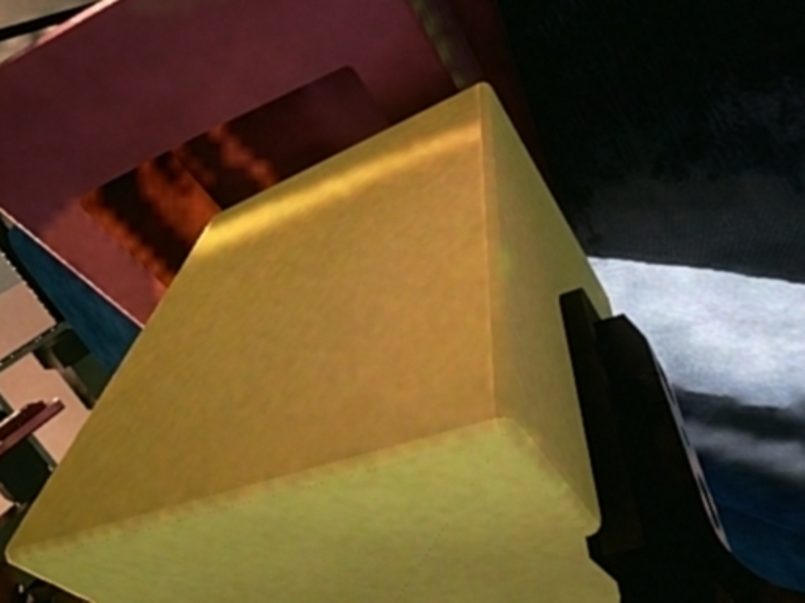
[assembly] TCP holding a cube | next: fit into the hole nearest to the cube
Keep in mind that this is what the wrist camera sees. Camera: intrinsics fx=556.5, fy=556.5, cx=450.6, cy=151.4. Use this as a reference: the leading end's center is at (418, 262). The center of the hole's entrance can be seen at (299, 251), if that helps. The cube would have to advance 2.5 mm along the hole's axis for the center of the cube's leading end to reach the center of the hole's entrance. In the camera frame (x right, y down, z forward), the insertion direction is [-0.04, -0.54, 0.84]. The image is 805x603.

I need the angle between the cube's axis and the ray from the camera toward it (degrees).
44.2
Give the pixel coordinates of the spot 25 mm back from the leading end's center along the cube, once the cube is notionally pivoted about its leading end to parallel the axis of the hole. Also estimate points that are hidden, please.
(418, 346)
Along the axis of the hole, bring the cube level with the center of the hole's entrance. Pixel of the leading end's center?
(419, 255)
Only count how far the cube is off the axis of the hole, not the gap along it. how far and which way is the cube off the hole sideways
29.2 mm right
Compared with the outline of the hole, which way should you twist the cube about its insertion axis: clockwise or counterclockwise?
Twist it clockwise.
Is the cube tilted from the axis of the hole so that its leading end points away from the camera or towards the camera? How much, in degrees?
1.0° towards
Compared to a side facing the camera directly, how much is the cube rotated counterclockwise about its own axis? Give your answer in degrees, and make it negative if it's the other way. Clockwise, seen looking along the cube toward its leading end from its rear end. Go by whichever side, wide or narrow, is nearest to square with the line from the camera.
33.7
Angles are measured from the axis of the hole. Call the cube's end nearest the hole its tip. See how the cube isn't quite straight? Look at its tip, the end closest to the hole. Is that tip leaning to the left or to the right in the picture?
Right
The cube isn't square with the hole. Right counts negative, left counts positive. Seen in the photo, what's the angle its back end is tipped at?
2.9°
